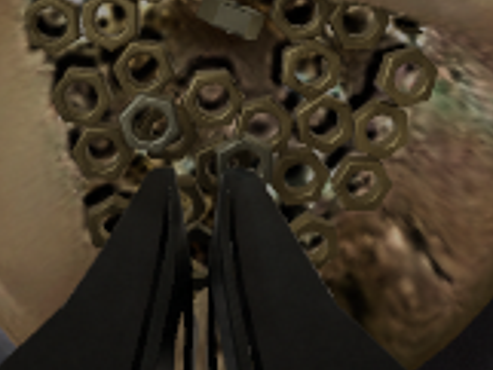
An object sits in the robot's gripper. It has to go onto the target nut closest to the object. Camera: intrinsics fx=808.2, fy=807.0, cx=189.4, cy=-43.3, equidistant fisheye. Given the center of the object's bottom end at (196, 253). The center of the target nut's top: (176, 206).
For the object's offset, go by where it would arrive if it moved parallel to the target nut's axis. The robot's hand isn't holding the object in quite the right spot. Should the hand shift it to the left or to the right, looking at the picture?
It should shift it to the left.
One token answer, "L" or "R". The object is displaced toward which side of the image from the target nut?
R
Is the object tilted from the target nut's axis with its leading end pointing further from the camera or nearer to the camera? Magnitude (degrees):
Hard to tell from this view: probably between 6.0 deg nearer and 24.0 deg further. A closer look or another angle would help.
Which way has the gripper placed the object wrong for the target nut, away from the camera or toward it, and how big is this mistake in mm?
Away from the camera, 2.1 mm.
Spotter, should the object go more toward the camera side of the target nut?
Yes
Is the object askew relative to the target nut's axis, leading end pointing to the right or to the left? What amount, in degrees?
Unclear from this view: probably between 3.0 deg left and 25.0 deg right. A closer look or another angle would help.
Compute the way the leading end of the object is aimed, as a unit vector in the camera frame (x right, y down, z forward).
[0.01, 0.10, 0.99]
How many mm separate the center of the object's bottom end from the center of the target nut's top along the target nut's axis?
12.2 mm
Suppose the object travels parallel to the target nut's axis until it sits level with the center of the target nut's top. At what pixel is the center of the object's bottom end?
(197, 221)
